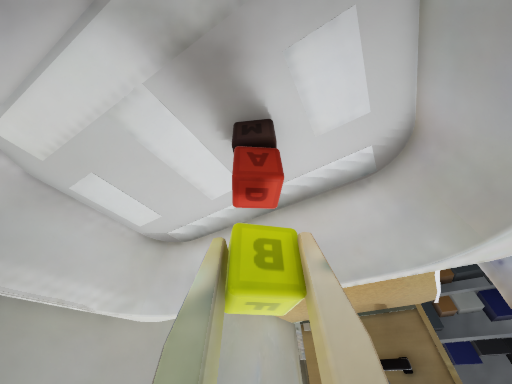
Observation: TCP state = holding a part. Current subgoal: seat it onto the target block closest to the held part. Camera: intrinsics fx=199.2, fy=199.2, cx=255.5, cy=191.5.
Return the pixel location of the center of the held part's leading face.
[259, 240]
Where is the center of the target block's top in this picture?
[256, 194]
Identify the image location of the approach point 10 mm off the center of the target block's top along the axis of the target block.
[257, 205]
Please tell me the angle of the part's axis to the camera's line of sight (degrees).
59.2
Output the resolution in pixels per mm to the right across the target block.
1.4
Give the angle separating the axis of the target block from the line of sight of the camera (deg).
47.4
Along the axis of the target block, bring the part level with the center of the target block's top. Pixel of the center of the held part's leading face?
[257, 195]
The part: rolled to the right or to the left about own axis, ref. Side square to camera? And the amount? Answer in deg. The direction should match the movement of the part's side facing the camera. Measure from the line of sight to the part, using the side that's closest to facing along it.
12.7 degrees right
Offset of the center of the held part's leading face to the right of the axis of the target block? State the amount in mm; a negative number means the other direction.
0
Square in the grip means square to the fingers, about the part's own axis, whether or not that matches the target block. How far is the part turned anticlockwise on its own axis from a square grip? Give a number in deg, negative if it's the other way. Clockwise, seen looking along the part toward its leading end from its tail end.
-15.7
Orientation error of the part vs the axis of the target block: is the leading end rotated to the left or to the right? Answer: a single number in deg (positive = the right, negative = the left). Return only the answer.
1.1
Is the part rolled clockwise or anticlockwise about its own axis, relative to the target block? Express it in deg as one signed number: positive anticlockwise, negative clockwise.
-6.4
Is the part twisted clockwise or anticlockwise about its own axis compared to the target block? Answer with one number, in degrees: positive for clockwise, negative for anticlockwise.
6.4
